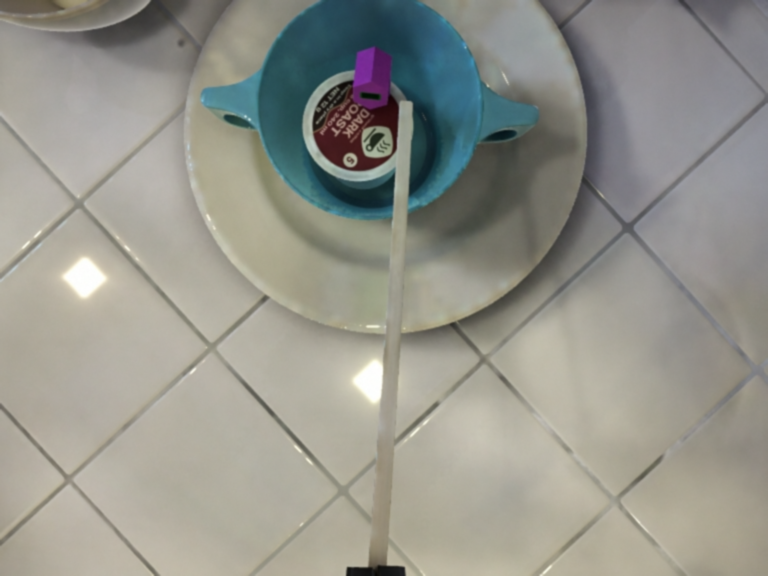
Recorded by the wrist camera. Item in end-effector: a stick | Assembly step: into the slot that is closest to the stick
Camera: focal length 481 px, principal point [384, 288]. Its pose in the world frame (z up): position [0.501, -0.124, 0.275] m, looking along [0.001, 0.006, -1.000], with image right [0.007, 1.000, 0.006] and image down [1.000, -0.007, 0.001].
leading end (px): [406, 102]
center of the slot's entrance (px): [370, 96]
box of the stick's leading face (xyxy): [399, 100, 413, 103]
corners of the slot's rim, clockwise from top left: [361, 92], [379, 94], [378, 99], [361, 97]
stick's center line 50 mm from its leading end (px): [398, 225]
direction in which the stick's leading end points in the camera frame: [0.07, -0.95, 0.32]
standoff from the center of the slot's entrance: 4.9 mm
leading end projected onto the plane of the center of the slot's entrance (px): [407, 91]
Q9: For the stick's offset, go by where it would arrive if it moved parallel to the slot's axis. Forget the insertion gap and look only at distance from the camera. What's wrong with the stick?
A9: Too close to the camera.
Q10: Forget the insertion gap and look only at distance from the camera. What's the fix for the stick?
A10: Move it away from the camera.
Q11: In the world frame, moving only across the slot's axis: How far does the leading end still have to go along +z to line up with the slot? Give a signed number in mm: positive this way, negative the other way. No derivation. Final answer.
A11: -4.1
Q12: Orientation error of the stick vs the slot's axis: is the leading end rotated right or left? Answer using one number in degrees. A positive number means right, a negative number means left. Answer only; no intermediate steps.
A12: -1
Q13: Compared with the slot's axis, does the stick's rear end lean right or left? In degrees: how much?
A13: right, 1°
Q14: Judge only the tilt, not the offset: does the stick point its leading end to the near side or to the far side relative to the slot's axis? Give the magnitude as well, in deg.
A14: near side, 1°
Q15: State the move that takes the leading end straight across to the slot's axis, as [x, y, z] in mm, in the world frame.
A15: [0.1, -13.6, -4.1]
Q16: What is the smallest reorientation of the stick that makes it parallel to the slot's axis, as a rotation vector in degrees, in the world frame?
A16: [0, -1, -1]
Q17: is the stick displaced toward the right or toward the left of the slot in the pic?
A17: toward the right
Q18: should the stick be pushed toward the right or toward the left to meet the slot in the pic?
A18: toward the left
